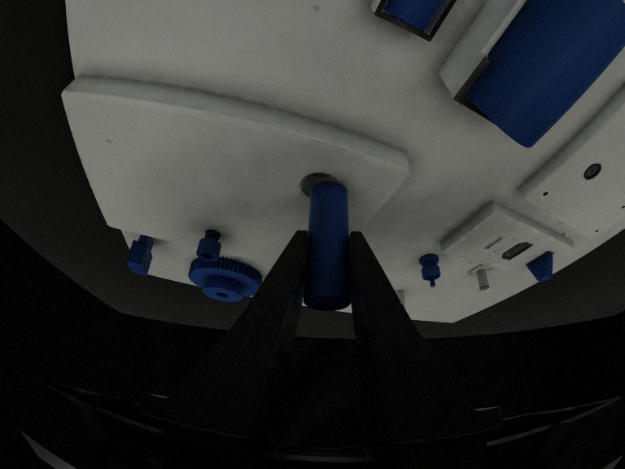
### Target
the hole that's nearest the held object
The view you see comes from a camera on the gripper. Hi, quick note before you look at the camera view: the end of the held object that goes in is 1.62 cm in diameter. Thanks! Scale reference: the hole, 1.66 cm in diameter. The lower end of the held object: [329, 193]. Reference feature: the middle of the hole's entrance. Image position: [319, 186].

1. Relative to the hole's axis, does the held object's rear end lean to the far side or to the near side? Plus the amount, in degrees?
1° to the near side
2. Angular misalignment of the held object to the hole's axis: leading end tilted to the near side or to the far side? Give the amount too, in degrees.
1° to the far side
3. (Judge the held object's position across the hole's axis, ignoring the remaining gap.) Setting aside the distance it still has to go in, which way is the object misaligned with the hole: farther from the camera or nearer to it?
Farther
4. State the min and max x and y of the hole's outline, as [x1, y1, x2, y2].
[300, 172, 339, 199]
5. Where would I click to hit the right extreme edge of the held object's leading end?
[347, 193]
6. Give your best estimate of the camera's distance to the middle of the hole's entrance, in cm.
12.6 cm
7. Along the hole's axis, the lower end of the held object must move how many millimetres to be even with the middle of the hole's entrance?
1.7 mm
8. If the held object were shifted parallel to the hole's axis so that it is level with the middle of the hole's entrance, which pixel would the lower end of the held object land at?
[329, 190]
